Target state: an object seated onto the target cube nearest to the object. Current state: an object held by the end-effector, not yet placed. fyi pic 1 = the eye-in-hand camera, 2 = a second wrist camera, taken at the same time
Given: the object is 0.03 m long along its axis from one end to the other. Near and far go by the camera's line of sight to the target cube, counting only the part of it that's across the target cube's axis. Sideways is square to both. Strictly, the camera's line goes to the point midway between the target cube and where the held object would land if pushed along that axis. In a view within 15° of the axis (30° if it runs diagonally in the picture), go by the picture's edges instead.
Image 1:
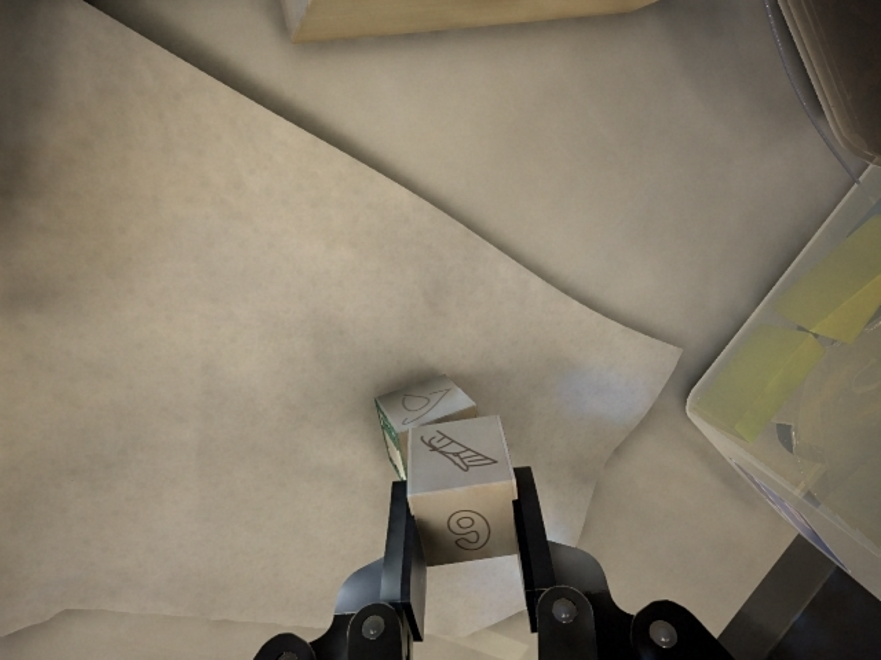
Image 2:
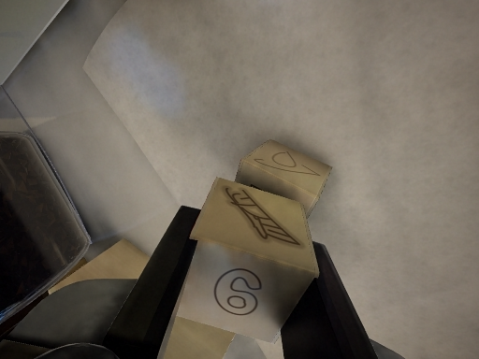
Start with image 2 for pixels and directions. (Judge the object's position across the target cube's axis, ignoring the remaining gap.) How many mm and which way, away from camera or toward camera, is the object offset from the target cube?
3.7 mm away from the camera.
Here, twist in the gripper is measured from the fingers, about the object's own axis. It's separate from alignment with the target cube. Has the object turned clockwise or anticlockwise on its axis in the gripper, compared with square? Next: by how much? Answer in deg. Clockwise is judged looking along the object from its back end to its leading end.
Anticlockwise, 1°
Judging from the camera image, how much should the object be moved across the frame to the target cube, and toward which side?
2.0 mm toward the right
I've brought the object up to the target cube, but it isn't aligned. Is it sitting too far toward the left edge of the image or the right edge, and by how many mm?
The left edge, 2.0 mm
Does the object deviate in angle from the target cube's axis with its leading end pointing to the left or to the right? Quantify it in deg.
Left, 19°
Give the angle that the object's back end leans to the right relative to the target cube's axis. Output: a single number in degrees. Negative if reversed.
19
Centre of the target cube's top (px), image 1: (444, 454)
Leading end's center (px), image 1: (459, 455)
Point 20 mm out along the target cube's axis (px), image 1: (469, 486)
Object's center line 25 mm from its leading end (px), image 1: (466, 513)
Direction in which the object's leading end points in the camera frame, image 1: [-0.05, -0.45, 0.89]
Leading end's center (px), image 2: (246, 223)
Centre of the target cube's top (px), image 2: (264, 209)
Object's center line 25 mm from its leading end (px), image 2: (238, 281)
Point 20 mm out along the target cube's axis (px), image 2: (239, 241)
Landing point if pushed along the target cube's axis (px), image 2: (255, 212)
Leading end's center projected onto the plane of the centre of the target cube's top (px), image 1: (450, 443)
